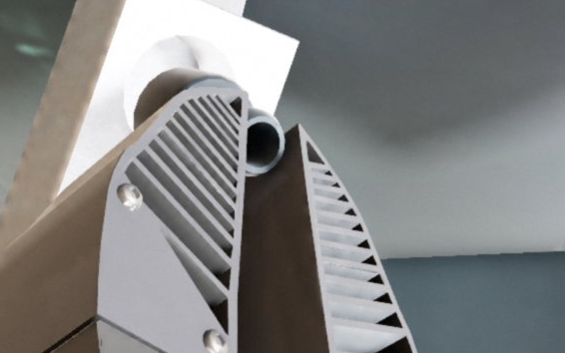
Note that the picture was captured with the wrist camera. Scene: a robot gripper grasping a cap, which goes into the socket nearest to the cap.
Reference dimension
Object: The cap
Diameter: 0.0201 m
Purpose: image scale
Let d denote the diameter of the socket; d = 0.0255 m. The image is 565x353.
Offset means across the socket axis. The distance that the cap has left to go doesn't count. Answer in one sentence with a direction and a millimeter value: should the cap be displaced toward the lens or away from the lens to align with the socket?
It should be displaced 3.4 mm away from the lens.
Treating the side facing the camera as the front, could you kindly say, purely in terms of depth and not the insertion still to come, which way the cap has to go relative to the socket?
Toward the back
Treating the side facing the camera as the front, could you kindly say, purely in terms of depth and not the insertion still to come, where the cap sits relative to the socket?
In front of it
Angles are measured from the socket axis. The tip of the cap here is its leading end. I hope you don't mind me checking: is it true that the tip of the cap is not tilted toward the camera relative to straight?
No
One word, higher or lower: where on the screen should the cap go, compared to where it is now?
higher
